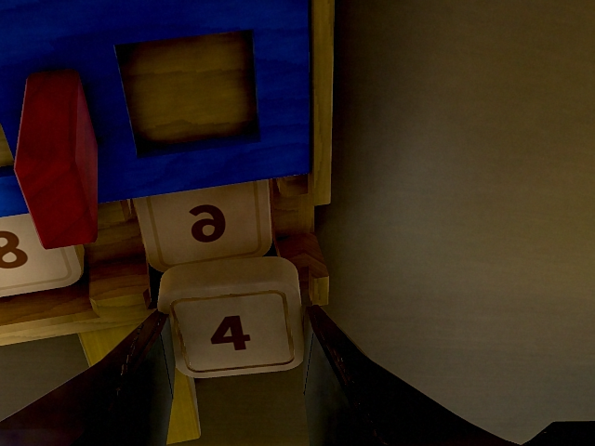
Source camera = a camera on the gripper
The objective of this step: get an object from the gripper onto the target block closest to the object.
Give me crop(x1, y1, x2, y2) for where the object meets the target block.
crop(70, 130, 360, 420)
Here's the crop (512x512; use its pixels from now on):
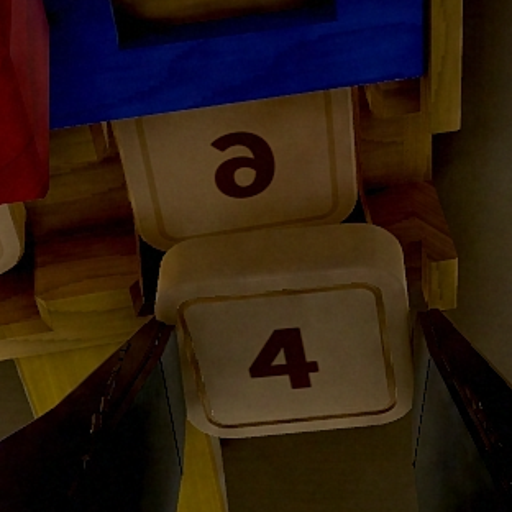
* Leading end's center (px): [291, 311]
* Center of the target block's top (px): [242, 164]
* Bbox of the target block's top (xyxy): [103, 56, 361, 262]
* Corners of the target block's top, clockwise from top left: [103, 91], [351, 56], [361, 227], [143, 262]
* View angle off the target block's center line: 42°
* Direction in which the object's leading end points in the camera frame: [-0.05, -0.65, 0.76]
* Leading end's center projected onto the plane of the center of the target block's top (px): [275, 226]
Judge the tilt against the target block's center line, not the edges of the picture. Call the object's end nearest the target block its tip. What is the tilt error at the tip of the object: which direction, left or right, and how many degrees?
Right, 9°
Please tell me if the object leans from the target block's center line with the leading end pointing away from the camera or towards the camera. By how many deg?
2° away
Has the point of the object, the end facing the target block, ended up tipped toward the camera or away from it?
Away from it
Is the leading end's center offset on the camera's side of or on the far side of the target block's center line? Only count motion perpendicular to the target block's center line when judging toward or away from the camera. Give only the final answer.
Far side
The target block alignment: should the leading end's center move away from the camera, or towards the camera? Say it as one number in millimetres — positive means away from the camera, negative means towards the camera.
-11.5
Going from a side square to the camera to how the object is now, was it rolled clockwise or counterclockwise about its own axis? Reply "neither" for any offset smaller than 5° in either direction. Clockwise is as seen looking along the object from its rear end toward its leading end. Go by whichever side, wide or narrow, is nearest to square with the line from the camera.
Counterclockwise
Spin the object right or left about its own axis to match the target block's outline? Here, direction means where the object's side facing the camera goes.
Right
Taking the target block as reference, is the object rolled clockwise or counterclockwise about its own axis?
Counterclockwise
